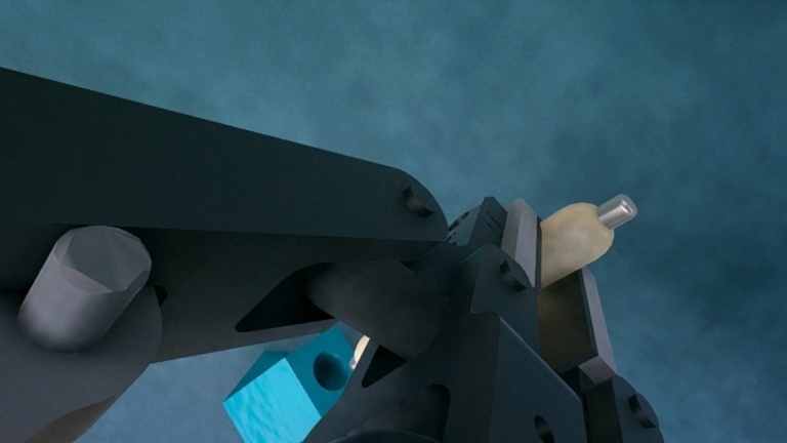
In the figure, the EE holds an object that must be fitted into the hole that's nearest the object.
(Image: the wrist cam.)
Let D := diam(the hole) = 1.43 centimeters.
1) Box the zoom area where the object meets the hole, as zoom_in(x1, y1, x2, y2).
zoom_in(270, 323, 390, 443)
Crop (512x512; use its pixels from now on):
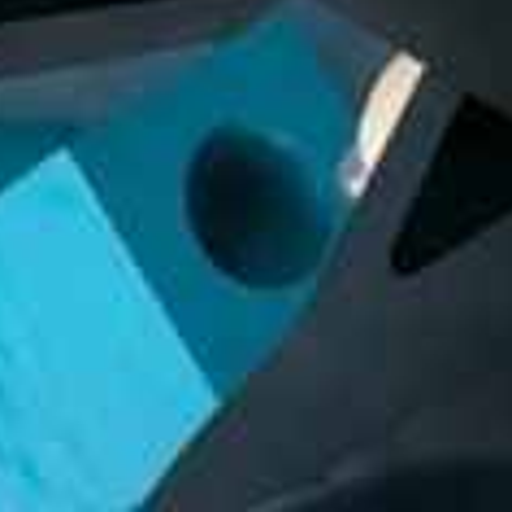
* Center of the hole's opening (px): (260, 202)
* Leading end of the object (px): (352, 183)
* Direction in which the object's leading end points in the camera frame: [-0.61, 0.52, 0.60]
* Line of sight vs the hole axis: 36°
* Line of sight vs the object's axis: 39°
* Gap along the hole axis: 15.3 mm
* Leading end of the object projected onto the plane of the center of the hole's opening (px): (250, 244)
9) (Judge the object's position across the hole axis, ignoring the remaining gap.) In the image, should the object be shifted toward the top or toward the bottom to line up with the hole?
Toward the top
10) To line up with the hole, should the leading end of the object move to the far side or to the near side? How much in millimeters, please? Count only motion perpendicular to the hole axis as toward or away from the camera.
Far side, 2.8 mm
